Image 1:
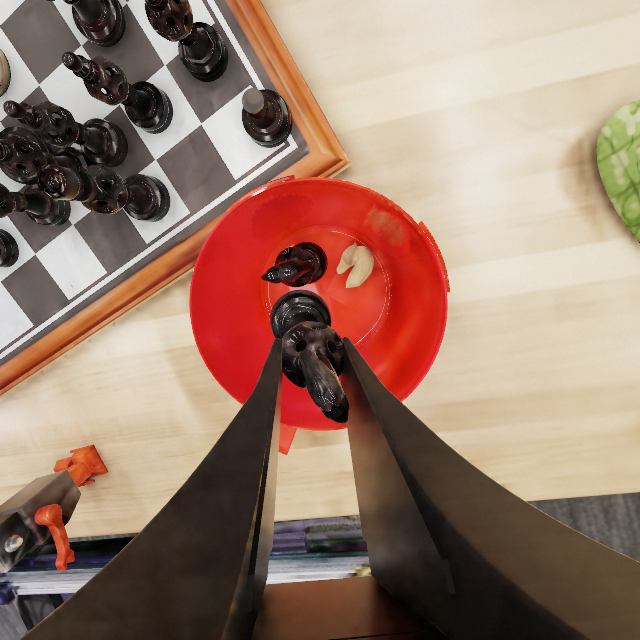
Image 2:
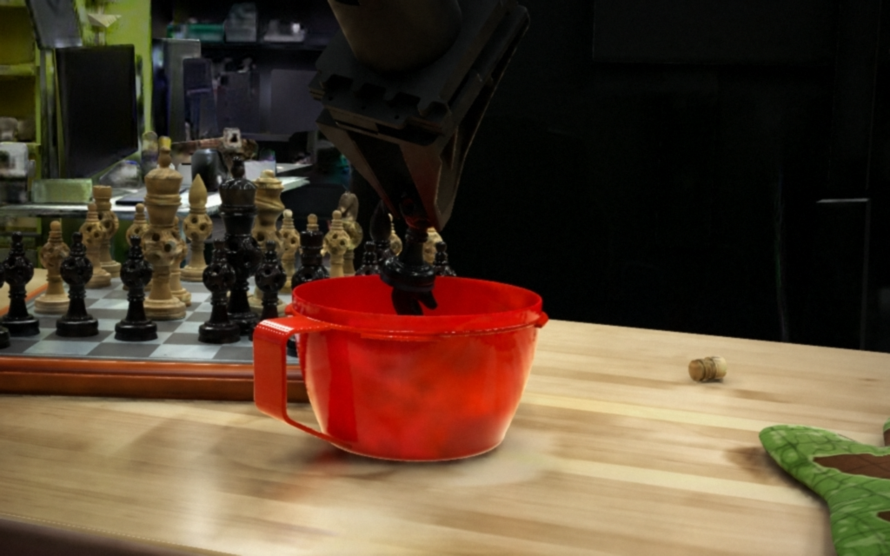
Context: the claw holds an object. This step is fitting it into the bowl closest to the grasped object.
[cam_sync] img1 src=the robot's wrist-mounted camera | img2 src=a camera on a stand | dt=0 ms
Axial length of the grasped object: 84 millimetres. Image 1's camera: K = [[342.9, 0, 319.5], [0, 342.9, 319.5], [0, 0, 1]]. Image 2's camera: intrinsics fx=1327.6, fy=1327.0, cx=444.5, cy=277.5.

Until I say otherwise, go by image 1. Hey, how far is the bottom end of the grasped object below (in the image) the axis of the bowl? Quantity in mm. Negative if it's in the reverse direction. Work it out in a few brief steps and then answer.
Leading end at (300, 319), bowl at (314, 314)
Gap along the axis ≈ 6.2 mm
Pushed straight in, it lands at (302, 316)
Its miss has a component of 1.9 px down in the image
Scale that way ≈ 1.84 px/mm
Offset = 1.9 / 1.84 = 1.0 mm
Answer: +1.0
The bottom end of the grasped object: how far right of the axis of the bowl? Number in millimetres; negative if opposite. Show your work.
Leading end at (300, 319), bowl at (314, 314)
Gap along the axis ≈ 6.2 mm
Pushed straight in, it lands at (302, 316)
Its miss has a component of 12.0 px left
Scale that way ≈ 1.87 px/mm
Offset = 12.0 / 1.87 = 6.4 mm
Answer: -6.4
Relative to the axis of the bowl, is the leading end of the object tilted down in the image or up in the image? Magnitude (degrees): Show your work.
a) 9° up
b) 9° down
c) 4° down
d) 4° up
Leading end at (300, 319)
50 mm back along its center line: (312, 358)
If it were straight, that would be at (280, 349)
The difference has a component of 9.4 px down in the image
At about 2.53 px/mm, that's 9.4 / 2.53 = 3.7 mm
Its rear end leans asin(3.7 / 50) = 4° that way, so its leading end points up in the image
Answer: d
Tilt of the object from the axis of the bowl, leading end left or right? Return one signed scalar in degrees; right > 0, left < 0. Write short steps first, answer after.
Leading end at (300, 319)
50 mm back along its center line: (312, 358)
If it were straight, that would be at (280, 349)
The difference has a component of 31.0 px right
At about 2.64 px/mm, that's 31.0 / 2.64 = 11.7 mm
Its rear end leans asin(11.7 / 50) = 14° that way, so its leading end points left
Answer: -14
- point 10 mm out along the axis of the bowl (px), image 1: (311, 318)
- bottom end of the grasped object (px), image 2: (407, 281)
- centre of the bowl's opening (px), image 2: (417, 294)
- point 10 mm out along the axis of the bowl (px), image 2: (418, 276)
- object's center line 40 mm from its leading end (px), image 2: (420, 214)
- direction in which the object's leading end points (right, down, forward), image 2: [-0.20, 0.92, 0.33]
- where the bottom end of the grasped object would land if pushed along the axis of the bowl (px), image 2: (406, 292)
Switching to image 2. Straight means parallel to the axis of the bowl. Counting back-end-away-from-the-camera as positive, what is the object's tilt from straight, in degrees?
-11 degrees
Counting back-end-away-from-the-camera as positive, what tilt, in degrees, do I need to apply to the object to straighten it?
11 degrees
